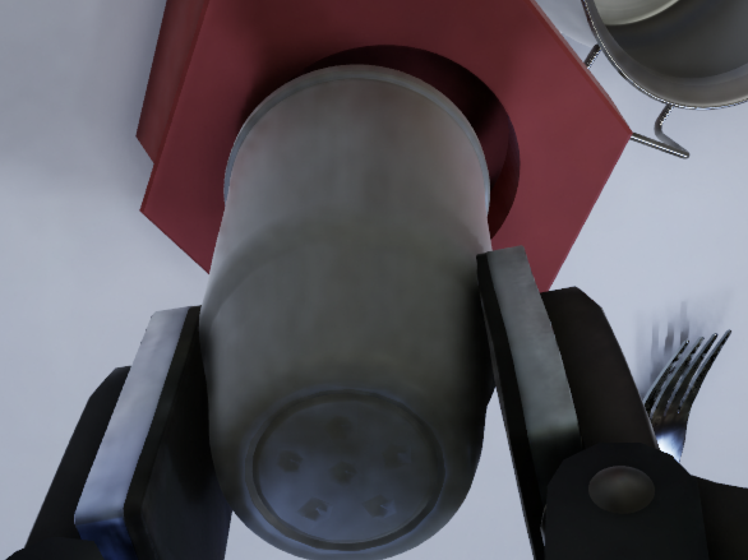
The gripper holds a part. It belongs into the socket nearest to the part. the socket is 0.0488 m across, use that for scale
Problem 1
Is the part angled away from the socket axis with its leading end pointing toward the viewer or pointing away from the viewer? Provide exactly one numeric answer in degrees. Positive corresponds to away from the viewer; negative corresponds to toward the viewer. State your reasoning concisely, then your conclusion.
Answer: Leading end at (357, 185)
50 mm back along its center line: (351, 352)
If it were straight, that would be at (358, 375)
The difference has a component of 23.0 px toward the viewer
At about 6.46 px/mm, that's 23.0 / 6.46 = 3.6 mm
Its back end leans asin(3.6 / 50) = 4° that way, so its leading end points away from the viewer
Answer: 4
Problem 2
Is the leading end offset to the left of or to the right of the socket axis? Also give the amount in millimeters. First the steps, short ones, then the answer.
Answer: Leading end at (357, 185), socket at (384, 173)
Gap along the axis ≈ 4.6 mm
Pushed straight in, it lands at (357, 173)
Its miss has a component of 26.5 px to the left
Scale that way ≈ 5.59 px/mm
Offset = 26.5 / 5.59 = 4.7 mm
Answer: left, 4.7 mm
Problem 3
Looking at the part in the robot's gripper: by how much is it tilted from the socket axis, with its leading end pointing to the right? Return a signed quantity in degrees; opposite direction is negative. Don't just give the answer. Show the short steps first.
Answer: Leading end at (357, 185)
50 mm back along its center line: (351, 352)
If it were straight, that would be at (358, 375)
The difference has a component of 6.0 px to the left
At about 8.06 px/mm, that's 6.0 / 8.06 = 0.7 mm
Its back end leans asin(0.7 / 50) = 1° that way, so its leading end points to the right
Answer: 1
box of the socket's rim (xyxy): [247, 44, 519, 287]
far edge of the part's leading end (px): (361, 298)
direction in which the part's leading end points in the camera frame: [-0.02, -0.35, 0.94]
